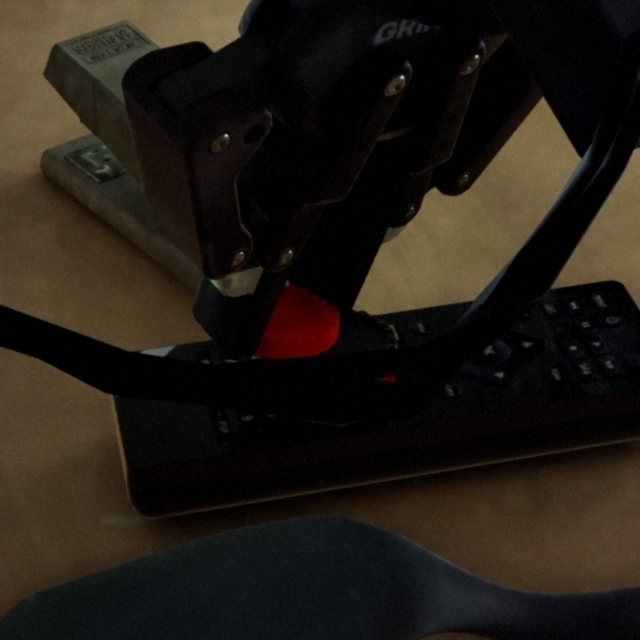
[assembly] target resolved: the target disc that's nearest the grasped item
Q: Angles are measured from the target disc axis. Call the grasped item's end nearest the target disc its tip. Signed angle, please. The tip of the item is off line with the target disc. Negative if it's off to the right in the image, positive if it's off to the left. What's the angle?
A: 6°

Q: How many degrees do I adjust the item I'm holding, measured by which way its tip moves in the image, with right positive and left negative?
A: 6°

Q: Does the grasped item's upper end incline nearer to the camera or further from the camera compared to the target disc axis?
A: further

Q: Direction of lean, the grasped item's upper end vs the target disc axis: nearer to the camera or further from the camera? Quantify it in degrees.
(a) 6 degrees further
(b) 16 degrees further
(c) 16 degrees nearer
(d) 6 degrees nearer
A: a

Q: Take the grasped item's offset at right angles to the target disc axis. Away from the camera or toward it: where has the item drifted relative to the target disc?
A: Toward it

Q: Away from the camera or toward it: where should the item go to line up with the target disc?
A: Away from it
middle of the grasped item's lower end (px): (278, 331)
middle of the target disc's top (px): (338, 340)
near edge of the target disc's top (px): (341, 376)
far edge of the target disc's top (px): (336, 306)
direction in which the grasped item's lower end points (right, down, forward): [-0.07, 0.87, 0.49]
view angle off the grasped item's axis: 60 degrees
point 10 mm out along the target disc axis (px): (337, 311)
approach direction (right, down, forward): [0.03, 0.82, 0.58]
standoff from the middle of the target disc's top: 7.9 mm
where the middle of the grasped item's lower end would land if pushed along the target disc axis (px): (280, 353)
